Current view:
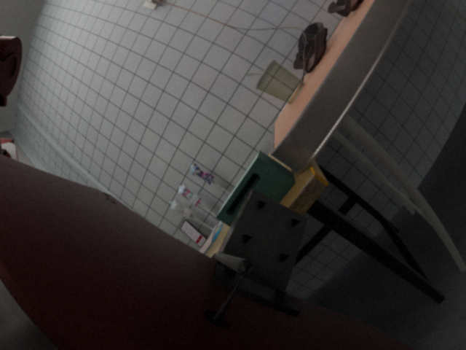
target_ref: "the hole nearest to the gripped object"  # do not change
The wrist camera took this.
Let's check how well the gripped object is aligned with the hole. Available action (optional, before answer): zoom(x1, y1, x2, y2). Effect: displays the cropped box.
zoom(180, 150, 300, 270)
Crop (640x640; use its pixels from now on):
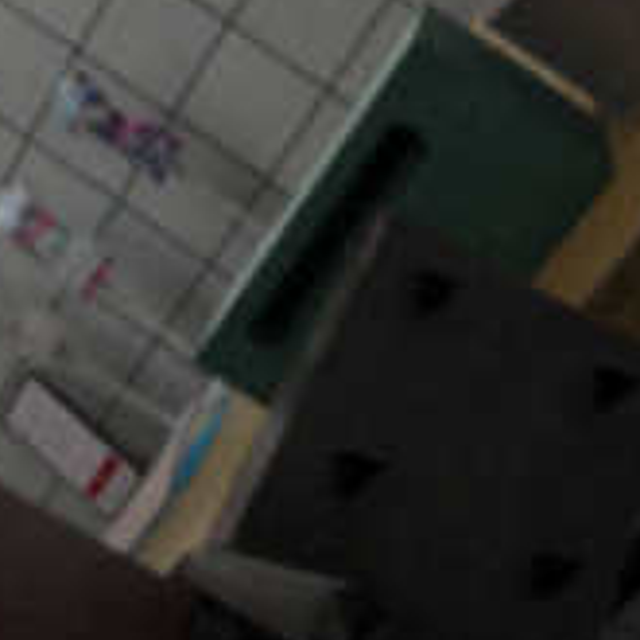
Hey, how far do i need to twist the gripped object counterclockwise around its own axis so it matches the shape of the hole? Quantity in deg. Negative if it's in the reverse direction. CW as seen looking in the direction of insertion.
-6
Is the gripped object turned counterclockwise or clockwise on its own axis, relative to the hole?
counterclockwise
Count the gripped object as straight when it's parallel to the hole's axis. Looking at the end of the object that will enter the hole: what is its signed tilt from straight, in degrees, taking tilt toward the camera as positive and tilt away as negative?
-11°
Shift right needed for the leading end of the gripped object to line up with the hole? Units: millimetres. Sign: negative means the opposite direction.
-7.8
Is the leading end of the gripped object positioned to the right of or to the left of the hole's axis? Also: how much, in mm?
right, 7.8 mm
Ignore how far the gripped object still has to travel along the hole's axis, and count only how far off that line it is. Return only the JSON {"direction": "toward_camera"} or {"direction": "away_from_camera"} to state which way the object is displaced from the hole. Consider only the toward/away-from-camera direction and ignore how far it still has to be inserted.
{"direction": "away_from_camera"}
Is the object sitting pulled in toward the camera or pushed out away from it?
Pushed out away from the camera, 9.5 mm.
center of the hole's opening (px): (334, 243)
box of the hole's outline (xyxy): [243, 118, 433, 355]
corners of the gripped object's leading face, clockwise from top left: (372, 222), (410, 243), (292, 452), (255, 432)
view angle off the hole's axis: 26°
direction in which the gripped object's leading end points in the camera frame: [0.15, -0.14, 0.98]
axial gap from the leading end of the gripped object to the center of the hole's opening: 34.8 mm
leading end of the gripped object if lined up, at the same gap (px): (312, 301)
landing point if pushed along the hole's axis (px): (350, 281)
